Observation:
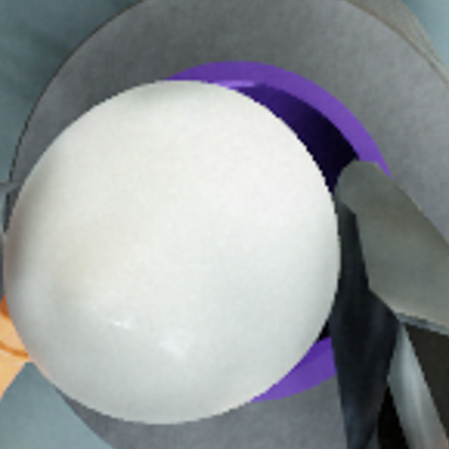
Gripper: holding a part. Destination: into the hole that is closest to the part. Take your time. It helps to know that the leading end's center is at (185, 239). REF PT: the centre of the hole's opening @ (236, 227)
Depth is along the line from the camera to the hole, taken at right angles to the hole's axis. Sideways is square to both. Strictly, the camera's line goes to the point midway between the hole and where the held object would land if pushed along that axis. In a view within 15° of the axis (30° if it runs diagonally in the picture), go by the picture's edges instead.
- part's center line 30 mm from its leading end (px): (96, 292)
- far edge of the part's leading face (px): (50, 295)
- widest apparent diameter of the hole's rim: 299 px
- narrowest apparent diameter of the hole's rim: 277 px
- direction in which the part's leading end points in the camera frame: [0.24, 0.08, 0.97]
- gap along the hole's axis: 16 mm
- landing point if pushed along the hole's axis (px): (220, 225)
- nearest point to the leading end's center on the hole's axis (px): (204, 241)
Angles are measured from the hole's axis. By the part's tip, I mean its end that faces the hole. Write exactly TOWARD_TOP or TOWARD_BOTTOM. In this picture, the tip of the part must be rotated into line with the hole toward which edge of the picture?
TOWARD_BOTTOM
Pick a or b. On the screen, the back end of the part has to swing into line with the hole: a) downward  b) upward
b
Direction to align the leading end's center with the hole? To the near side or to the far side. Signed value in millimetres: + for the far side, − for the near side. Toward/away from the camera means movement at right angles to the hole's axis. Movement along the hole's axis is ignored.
-2
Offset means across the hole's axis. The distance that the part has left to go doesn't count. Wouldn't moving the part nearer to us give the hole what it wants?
Yes
